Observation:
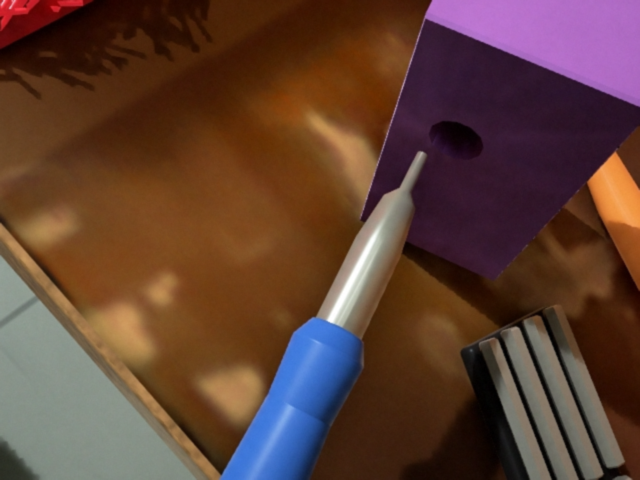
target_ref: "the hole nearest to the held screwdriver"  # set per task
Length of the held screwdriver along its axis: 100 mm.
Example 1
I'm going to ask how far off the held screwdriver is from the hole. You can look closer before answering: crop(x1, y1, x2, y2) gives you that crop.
crop(280, 60, 520, 300)
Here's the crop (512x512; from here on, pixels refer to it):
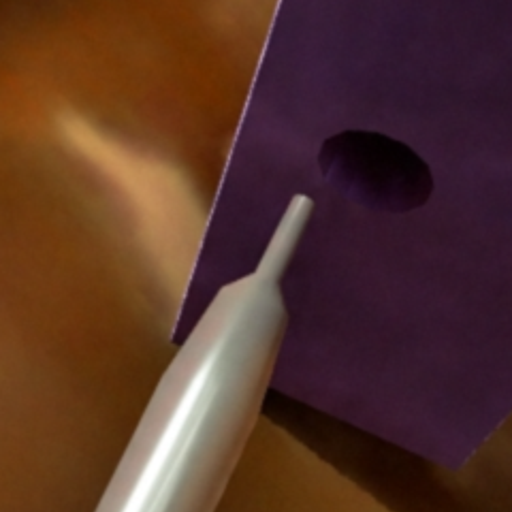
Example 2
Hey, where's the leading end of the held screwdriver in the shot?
(304, 201)
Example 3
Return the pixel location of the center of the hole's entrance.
(374, 172)
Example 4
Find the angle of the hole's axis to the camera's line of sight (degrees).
52 deg
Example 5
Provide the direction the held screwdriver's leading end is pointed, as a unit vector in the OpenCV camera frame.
[0.44, -0.86, 0.25]
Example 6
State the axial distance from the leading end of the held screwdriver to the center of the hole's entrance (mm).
2.3 mm
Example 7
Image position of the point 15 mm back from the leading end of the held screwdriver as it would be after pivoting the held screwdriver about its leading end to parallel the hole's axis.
(216, 389)
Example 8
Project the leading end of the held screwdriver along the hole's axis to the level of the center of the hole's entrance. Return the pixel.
(316, 176)
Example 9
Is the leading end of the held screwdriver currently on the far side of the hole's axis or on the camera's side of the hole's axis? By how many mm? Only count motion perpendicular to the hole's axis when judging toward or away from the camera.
far side, 2.7 mm
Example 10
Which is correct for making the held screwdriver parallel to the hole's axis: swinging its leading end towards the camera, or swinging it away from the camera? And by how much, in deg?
away, 10 deg
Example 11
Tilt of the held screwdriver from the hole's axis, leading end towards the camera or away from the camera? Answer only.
towards
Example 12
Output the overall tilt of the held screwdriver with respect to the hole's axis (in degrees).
10 deg
